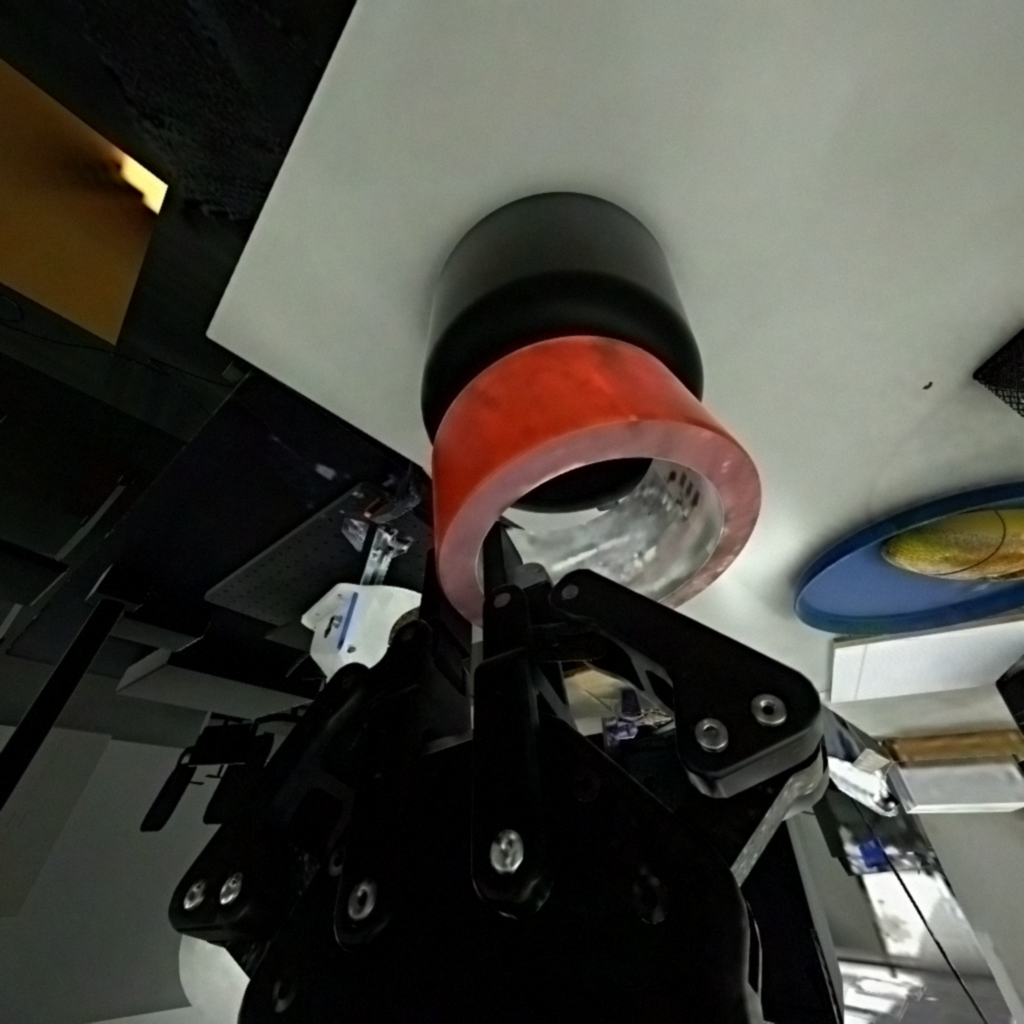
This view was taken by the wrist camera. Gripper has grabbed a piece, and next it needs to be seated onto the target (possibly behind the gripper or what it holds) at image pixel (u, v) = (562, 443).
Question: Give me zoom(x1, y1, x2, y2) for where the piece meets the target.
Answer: zoom(300, 200, 750, 650)
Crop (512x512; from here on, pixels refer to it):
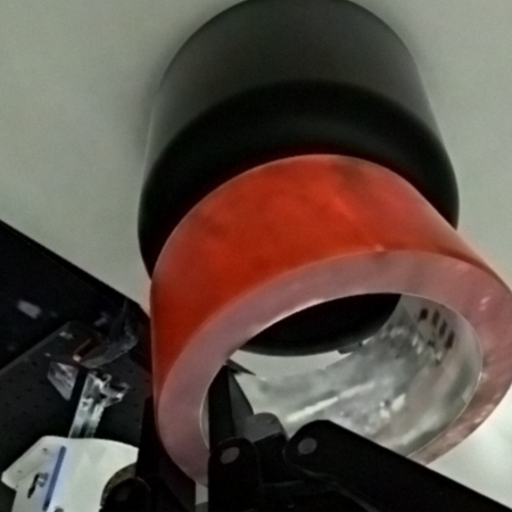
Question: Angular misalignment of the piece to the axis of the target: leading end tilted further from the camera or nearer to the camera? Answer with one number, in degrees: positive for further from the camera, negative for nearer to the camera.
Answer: 6
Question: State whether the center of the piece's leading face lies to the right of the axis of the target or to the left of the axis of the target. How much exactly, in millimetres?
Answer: 1.1 mm left
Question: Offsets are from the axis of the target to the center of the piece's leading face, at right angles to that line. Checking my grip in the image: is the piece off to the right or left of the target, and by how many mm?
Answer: Left, 1.1 mm
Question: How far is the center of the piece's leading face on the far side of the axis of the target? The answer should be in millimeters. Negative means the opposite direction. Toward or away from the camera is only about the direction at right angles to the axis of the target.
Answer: -1.6
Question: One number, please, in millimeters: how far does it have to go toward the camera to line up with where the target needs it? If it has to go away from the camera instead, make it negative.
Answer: -1.6 mm
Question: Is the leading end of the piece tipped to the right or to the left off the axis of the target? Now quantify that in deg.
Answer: 11° left
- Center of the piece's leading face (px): [297, 298]
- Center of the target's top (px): [299, 276]
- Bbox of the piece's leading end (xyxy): [150, 153, 440, 395]
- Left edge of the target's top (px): [187, 289]
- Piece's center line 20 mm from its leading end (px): [313, 337]
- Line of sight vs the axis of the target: 43°
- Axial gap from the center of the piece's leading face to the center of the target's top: 12.5 mm
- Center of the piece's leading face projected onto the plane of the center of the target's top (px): [295, 273]
